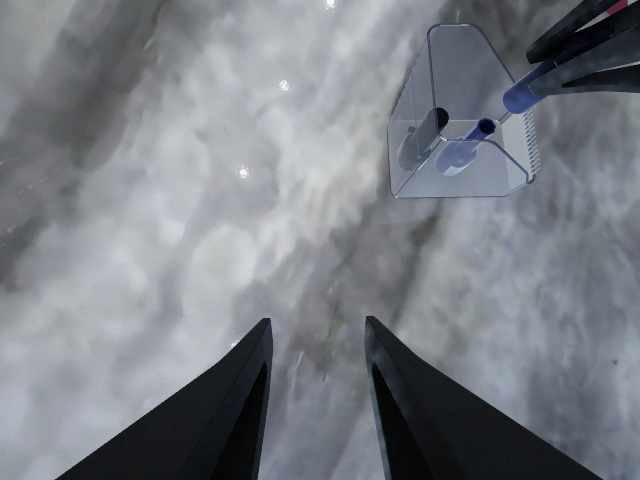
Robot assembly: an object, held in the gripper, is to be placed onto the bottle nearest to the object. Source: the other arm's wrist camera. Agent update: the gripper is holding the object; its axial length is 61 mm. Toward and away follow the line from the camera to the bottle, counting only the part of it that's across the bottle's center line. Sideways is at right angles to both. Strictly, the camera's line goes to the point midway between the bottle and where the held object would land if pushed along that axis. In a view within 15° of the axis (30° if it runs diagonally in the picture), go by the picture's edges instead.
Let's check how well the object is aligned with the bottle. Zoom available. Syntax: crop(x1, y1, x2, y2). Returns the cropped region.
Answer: crop(450, 60, 550, 160)
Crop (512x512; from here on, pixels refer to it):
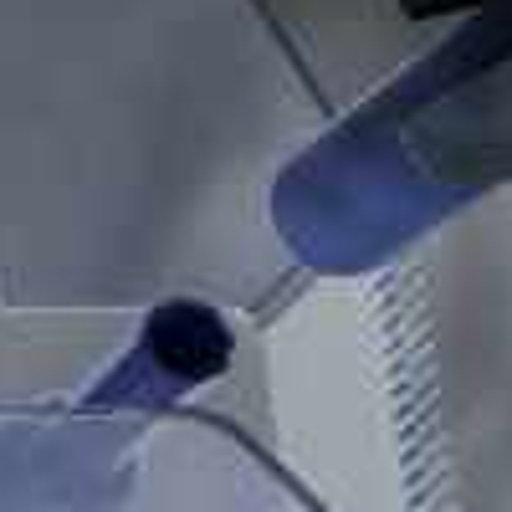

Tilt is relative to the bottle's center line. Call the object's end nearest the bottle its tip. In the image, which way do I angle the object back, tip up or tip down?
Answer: Tip down

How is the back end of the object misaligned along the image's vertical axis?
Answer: Tilted down
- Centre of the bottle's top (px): (187, 341)
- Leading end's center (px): (337, 208)
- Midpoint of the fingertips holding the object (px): (402, 72)
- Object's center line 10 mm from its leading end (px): (392, 167)
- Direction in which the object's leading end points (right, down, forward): [-0.11, 0.10, 0.99]
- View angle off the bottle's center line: 40°
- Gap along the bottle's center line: 35 mm
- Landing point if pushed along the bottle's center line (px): (198, 341)
